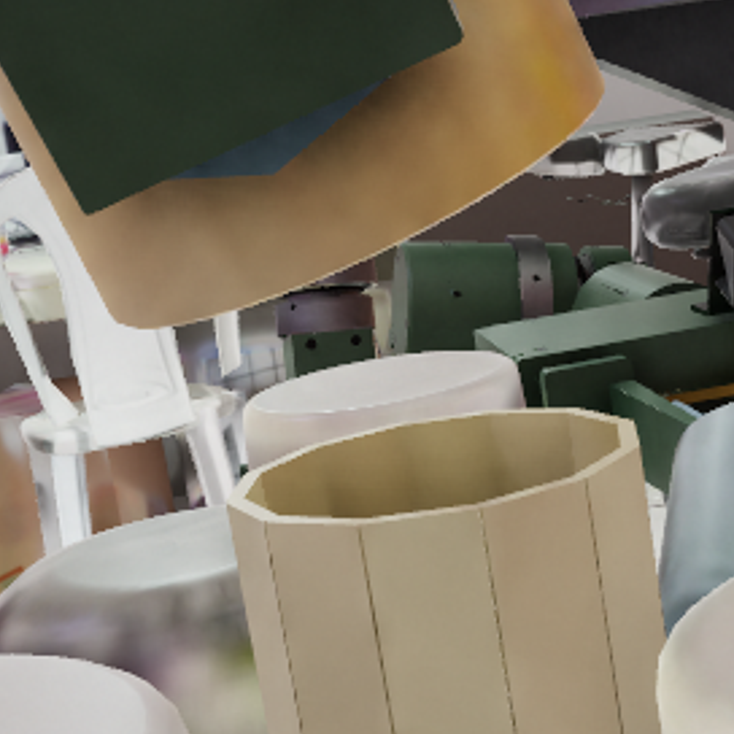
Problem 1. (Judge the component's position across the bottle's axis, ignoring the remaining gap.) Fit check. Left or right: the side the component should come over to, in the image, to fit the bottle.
Right
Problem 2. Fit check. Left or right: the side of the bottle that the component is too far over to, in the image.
Left
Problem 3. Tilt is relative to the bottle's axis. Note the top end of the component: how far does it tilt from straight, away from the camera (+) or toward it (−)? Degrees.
-8°
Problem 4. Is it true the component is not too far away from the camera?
Yes
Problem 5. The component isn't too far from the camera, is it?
No, it isn't.
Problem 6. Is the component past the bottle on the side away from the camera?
No
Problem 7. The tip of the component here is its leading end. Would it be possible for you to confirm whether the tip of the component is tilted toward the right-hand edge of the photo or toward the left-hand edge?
It is tilted toward the right-hand edge.
